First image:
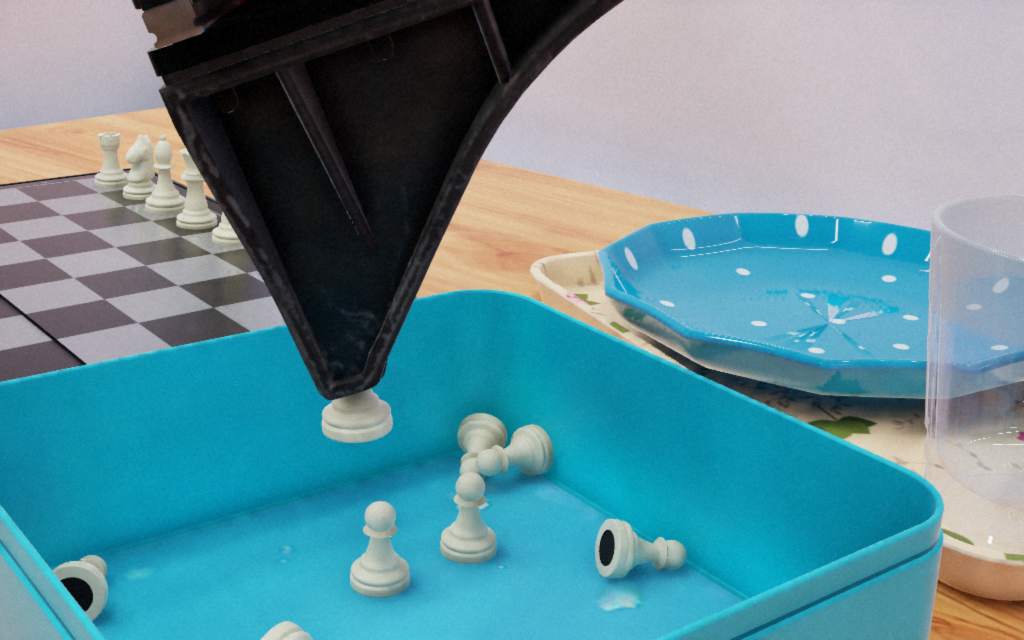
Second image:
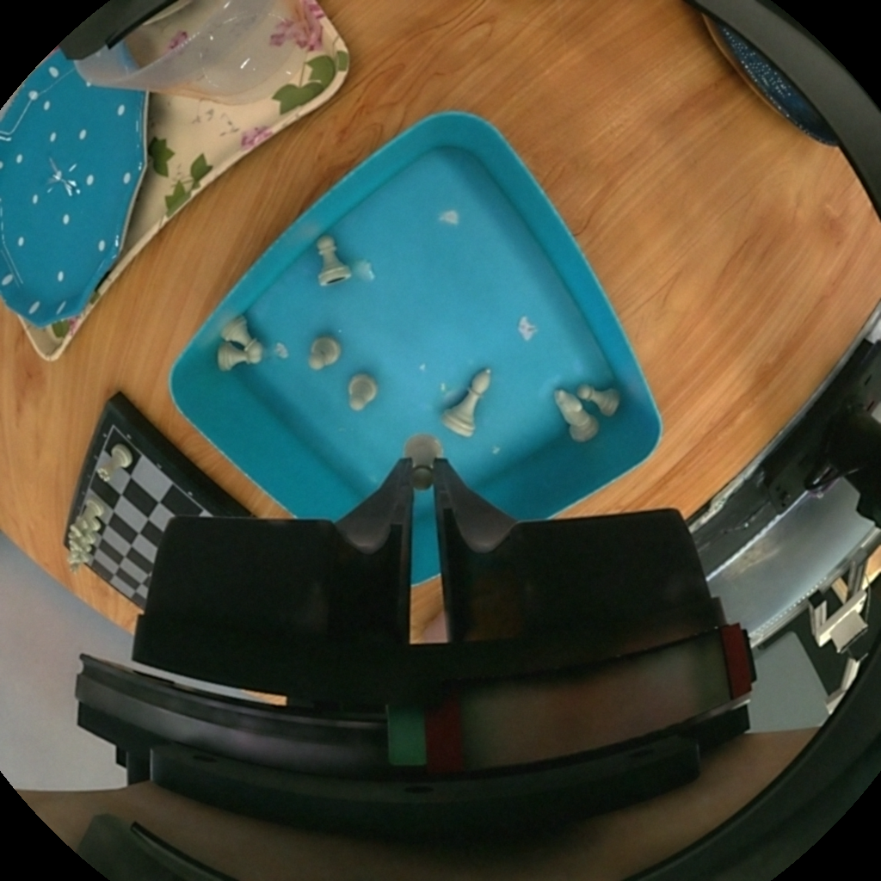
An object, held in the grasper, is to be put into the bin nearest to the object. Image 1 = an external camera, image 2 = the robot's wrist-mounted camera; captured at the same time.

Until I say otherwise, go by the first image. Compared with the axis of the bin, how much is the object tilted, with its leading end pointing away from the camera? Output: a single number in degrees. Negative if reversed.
-1
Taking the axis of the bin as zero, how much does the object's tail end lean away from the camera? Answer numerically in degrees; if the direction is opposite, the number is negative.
+1
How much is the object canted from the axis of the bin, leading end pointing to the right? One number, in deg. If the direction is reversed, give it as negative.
+3
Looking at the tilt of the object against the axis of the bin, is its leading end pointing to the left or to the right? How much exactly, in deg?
right, 3°
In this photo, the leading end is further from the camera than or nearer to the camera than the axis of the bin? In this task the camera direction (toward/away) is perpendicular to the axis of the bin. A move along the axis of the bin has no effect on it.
nearer
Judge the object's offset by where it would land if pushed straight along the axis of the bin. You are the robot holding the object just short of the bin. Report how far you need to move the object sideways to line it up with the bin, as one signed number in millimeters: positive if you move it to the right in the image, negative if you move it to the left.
+14.4 mm
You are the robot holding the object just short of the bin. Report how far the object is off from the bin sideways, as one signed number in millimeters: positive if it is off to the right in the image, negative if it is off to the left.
-14.4 mm
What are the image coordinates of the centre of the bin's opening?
(419, 448)
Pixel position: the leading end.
(357, 428)
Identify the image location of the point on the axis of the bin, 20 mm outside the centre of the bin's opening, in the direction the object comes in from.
(420, 369)
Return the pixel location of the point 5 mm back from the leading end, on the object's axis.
(356, 409)
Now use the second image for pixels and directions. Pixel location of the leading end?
(423, 448)
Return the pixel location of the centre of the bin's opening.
(418, 413)
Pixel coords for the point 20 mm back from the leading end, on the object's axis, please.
(422, 479)
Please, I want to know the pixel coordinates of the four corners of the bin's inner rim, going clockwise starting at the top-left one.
(160, 388), (465, 96), (668, 444), (397, 593)
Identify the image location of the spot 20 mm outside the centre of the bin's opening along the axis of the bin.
(416, 437)
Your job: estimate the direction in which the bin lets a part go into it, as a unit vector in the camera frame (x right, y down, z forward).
[-0.02, -0.52, 0.85]
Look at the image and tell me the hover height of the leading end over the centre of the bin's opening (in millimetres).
5.2 mm
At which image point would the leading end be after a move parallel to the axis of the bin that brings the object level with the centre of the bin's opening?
(423, 442)
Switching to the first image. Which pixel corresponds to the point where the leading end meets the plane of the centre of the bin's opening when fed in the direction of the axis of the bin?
(357, 449)
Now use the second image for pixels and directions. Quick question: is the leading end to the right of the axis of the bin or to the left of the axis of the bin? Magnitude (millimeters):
right, 2.8 mm
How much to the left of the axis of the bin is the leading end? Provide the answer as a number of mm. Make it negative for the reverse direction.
-2.8
